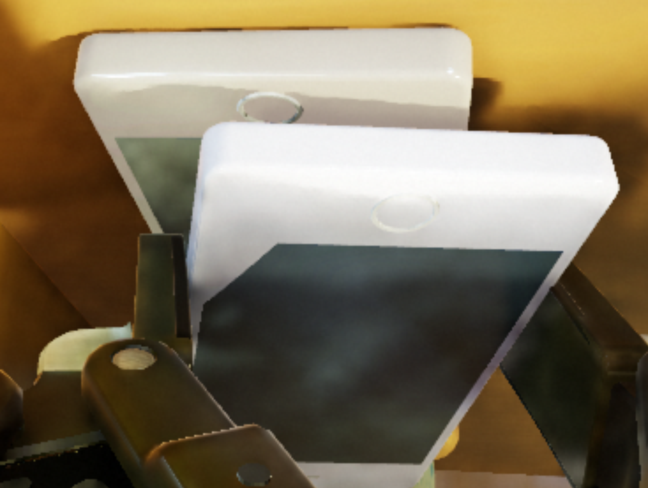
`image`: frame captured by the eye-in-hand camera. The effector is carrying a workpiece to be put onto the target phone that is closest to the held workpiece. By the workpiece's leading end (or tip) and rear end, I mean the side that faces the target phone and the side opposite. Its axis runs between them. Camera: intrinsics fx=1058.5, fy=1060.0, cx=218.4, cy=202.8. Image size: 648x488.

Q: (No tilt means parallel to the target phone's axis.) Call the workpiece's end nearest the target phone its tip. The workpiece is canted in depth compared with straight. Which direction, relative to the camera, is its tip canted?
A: Away from the camera

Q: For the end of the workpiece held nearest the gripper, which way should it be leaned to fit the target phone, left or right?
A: left

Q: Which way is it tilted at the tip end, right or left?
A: left

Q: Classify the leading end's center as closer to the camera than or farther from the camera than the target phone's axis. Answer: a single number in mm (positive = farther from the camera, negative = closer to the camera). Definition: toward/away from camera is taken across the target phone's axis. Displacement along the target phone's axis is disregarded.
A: -0.2

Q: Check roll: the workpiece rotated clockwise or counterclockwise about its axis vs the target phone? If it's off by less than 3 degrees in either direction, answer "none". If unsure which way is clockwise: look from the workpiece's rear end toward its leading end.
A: Clockwise

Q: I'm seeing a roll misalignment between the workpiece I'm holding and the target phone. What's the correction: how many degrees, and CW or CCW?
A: 14° CCW

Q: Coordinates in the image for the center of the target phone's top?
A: (300, 243)

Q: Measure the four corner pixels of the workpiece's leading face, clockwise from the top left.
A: (204, 113), (615, 133), (408, 458), (161, 453)

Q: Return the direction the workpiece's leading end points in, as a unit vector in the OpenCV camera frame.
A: [-0.01, -0.82, 0.57]

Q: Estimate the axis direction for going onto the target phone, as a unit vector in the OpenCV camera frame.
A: [0.09, -0.91, 0.41]

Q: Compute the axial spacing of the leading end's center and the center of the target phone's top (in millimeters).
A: 15.5

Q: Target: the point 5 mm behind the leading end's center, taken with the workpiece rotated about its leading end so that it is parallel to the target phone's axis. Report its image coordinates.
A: (332, 361)

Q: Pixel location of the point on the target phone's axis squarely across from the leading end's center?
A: (295, 329)

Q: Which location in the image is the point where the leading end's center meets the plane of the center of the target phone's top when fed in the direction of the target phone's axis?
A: (337, 245)
